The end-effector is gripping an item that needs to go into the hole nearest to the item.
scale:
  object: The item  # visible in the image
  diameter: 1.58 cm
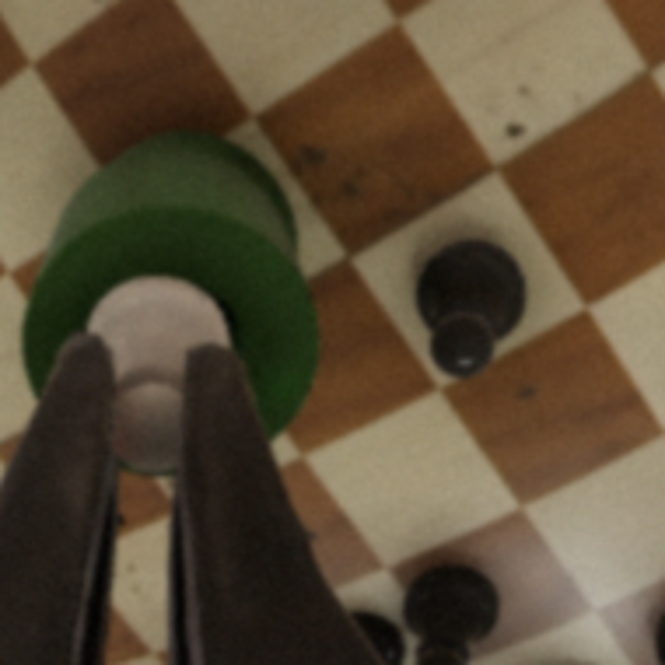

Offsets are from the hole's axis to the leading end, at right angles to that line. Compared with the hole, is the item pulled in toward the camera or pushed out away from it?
Pulled in
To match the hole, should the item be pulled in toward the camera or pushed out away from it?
Pushed out
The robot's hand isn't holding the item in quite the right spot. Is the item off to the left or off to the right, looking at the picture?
It's off to the left.
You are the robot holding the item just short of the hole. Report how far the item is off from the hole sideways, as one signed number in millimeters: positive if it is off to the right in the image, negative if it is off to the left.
-2 mm
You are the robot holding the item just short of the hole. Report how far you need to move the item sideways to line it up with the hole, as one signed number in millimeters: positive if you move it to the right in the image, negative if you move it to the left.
+2 mm
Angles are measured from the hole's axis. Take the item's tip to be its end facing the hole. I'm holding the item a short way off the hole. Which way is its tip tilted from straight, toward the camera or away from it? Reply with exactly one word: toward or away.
toward
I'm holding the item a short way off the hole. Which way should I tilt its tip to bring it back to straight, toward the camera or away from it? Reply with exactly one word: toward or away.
away
